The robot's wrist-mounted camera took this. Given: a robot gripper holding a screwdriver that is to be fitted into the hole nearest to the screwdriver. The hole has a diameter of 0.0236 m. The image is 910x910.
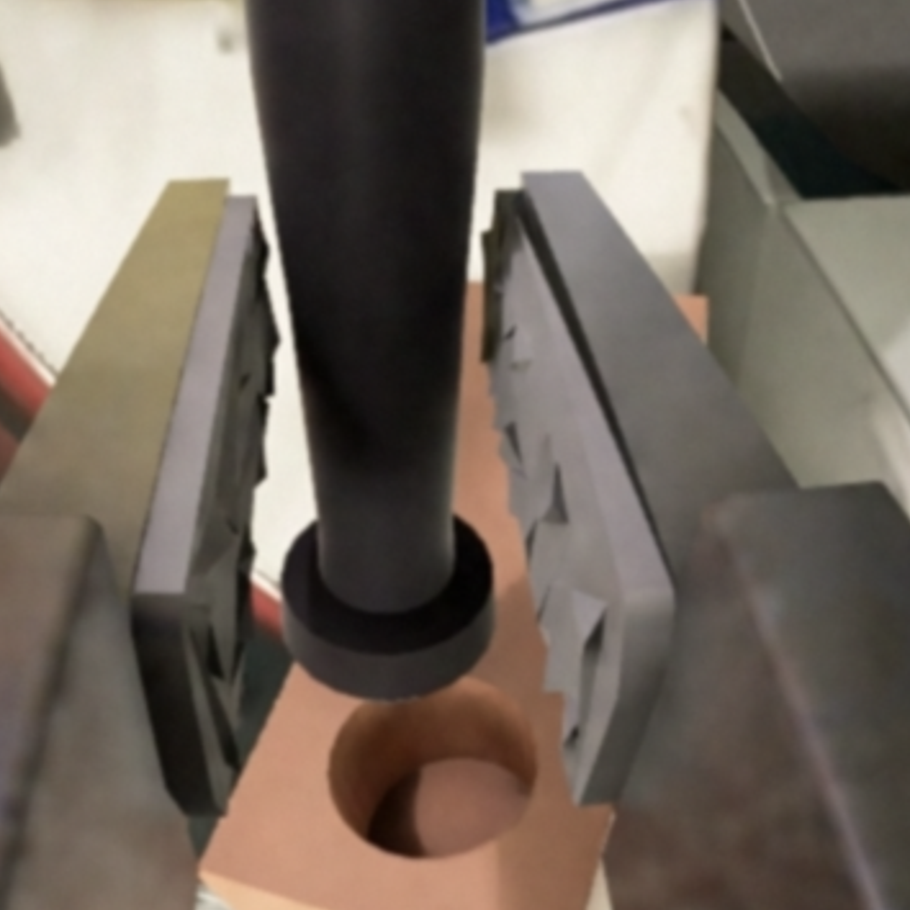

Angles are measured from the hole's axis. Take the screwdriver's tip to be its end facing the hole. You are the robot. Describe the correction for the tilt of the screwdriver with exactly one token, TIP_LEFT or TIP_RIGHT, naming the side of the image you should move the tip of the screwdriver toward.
TIP_RIGHT

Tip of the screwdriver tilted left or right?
Left

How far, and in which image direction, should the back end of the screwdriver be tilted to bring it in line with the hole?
9.0° to the left

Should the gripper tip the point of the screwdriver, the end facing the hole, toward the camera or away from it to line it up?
Away from it

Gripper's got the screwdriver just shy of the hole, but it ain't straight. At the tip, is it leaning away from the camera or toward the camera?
Toward
